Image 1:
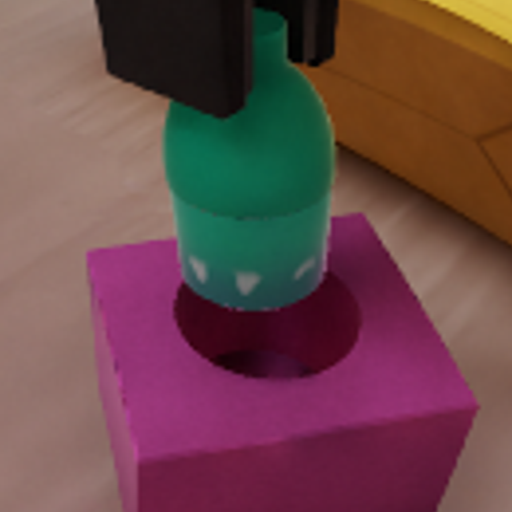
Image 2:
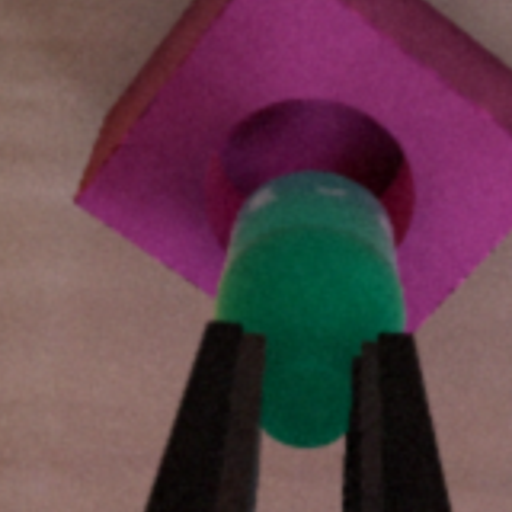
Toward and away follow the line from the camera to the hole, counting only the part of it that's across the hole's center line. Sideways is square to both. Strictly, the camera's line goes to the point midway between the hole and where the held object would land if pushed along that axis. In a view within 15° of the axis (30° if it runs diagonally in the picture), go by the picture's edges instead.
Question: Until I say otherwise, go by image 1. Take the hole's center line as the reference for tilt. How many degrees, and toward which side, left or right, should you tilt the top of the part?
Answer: 4 degrees, right
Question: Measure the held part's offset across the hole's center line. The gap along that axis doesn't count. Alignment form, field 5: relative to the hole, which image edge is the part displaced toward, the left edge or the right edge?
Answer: Left edge
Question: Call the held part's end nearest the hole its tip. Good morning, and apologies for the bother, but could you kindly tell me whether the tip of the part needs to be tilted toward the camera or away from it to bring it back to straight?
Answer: Away
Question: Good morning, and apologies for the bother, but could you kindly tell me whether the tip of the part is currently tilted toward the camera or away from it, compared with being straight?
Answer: Toward
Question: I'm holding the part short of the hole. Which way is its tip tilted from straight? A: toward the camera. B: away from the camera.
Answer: A
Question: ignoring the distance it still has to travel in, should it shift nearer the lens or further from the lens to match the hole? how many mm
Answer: nearer the lens, 1 mm
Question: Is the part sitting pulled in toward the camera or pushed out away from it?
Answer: Pushed out away from the camera, 1 mm.
